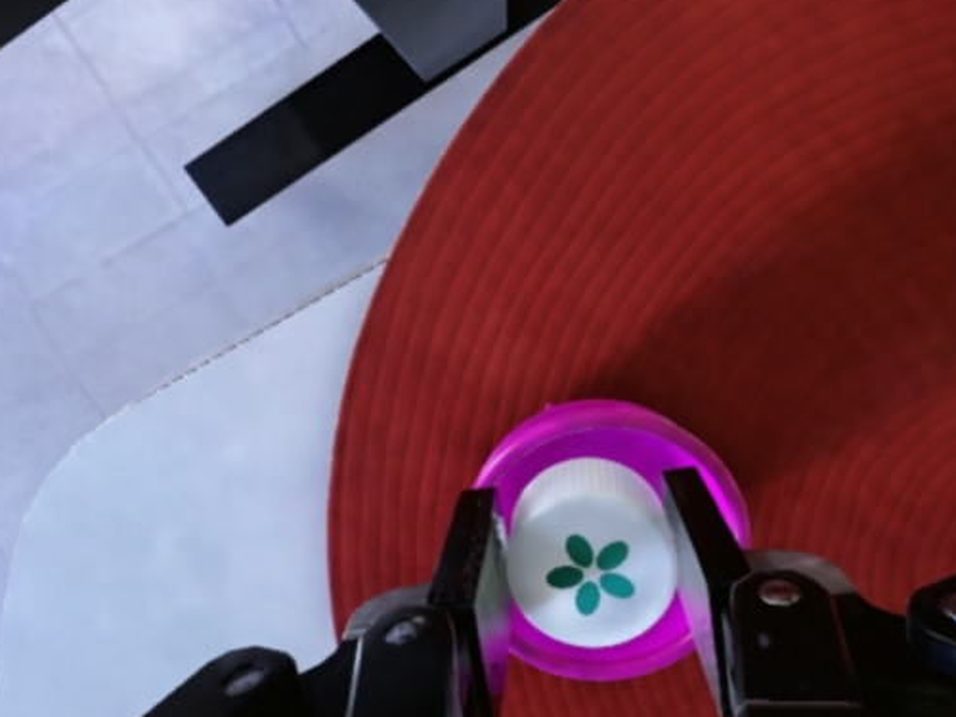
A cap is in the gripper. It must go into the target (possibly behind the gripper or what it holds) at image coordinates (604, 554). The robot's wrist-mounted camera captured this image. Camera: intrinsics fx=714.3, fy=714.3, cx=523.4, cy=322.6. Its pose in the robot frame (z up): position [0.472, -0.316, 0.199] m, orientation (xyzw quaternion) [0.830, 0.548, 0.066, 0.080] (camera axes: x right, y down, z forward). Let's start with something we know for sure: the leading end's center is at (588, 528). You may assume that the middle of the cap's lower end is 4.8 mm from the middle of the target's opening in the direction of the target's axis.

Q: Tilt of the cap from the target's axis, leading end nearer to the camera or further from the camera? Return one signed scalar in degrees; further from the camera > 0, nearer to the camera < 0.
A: 1
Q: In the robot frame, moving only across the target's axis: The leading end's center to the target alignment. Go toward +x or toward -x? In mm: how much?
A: +x, 9 mm
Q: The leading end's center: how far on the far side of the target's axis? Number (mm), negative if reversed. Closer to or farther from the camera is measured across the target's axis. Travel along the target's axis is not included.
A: -9
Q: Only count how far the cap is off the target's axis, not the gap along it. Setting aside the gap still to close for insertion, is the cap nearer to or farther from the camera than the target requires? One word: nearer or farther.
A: nearer
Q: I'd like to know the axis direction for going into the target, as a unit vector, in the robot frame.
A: [0.00, 0.00, -1.00]
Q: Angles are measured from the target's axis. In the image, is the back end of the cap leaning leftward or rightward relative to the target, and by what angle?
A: Leftward, 4°
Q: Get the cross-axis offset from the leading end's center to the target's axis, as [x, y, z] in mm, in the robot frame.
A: [9.2, 0.5, 0.0]
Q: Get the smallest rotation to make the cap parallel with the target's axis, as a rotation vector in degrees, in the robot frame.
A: [-3, 2, 0]
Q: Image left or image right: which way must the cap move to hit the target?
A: Image right
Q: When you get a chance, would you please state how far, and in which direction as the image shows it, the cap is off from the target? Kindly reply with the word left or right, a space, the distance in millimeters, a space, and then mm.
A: left 2 mm
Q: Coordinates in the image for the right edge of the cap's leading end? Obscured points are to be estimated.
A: (664, 513)
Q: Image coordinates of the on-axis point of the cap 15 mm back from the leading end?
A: (592, 570)
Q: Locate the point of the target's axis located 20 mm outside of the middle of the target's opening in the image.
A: (620, 614)
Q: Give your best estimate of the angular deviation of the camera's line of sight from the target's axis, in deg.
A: 31°
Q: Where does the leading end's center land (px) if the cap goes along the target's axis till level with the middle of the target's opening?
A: (585, 517)
